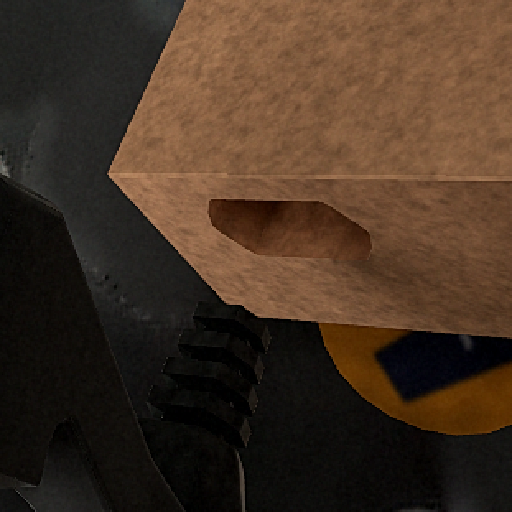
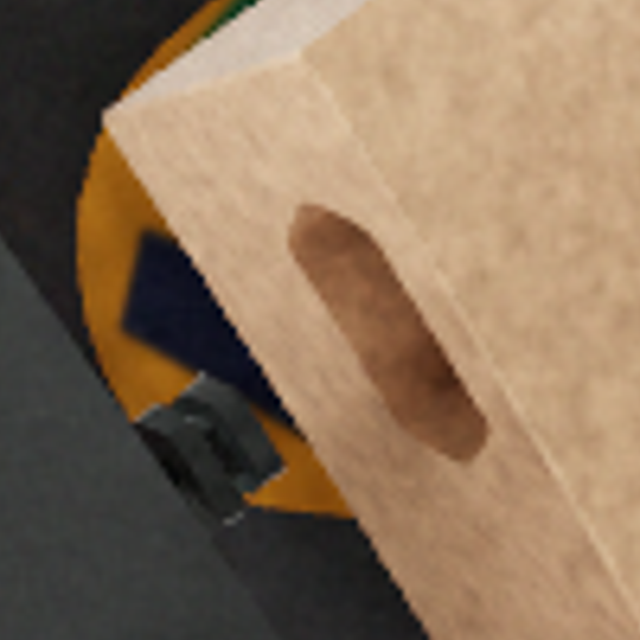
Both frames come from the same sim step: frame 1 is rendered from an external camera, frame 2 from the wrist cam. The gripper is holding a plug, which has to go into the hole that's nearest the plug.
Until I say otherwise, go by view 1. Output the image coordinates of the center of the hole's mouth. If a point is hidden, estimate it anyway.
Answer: (288, 229)
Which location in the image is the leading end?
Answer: (234, 320)
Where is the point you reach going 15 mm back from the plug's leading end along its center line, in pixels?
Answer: (197, 419)
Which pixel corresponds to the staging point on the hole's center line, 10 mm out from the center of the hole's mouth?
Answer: (265, 290)
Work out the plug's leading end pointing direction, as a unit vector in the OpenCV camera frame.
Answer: [0.35, -0.80, 0.49]
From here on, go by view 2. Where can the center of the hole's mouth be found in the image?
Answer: (387, 335)
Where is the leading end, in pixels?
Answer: (237, 427)
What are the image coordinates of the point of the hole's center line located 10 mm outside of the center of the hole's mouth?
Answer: (297, 407)
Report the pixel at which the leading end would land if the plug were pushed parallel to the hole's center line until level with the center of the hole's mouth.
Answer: (381, 312)
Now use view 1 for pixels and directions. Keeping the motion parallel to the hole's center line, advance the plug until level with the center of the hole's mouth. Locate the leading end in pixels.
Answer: (270, 223)
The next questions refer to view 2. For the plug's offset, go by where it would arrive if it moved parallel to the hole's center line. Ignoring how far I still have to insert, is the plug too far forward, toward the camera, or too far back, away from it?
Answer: It's too far forward.
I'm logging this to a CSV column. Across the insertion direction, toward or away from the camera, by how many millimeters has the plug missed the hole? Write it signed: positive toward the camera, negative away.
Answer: 2
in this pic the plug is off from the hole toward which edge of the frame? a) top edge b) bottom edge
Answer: a
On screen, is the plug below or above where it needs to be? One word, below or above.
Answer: above
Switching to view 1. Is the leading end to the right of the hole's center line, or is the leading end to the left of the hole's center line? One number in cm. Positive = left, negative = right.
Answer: 0.3
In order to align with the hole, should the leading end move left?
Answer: no
